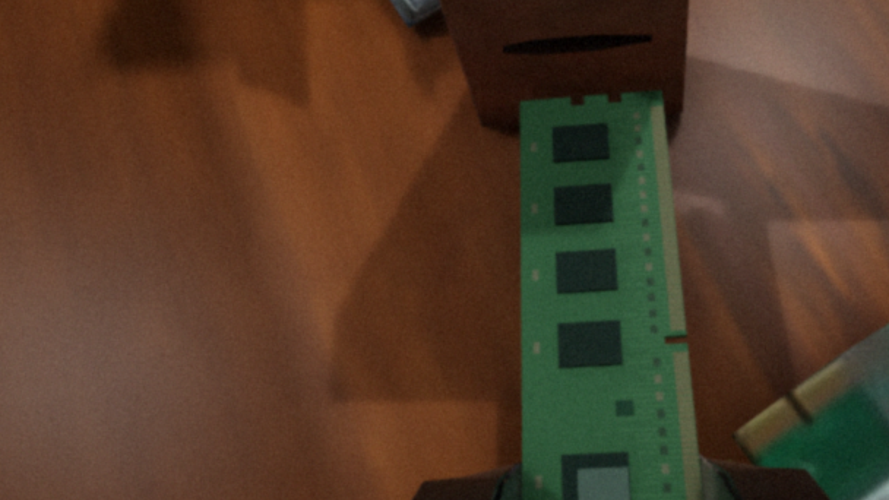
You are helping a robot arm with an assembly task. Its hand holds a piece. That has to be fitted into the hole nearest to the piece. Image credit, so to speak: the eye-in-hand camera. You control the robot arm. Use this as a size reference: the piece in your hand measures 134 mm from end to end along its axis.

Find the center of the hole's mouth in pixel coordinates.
(576, 44)
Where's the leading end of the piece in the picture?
(590, 96)
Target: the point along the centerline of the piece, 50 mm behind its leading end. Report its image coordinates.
(599, 318)
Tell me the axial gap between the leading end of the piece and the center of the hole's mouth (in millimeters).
15 mm
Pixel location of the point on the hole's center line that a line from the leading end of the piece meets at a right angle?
(579, 102)
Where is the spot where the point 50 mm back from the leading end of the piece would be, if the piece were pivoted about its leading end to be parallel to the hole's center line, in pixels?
(601, 323)
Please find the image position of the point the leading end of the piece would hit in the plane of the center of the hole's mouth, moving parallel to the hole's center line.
(588, 38)
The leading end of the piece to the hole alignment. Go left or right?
Left
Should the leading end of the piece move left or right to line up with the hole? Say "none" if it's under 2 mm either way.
Left
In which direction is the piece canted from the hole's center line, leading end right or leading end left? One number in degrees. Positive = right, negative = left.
0
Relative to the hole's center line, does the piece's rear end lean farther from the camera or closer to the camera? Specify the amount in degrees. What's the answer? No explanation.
Closer, 3°
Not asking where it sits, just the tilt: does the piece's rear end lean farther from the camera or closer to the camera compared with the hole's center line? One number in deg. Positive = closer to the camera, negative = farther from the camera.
3
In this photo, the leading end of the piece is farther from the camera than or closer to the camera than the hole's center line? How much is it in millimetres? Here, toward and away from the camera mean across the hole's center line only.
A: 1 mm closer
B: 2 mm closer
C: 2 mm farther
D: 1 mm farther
B
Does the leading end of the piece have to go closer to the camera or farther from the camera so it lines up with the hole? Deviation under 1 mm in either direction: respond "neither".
Farther
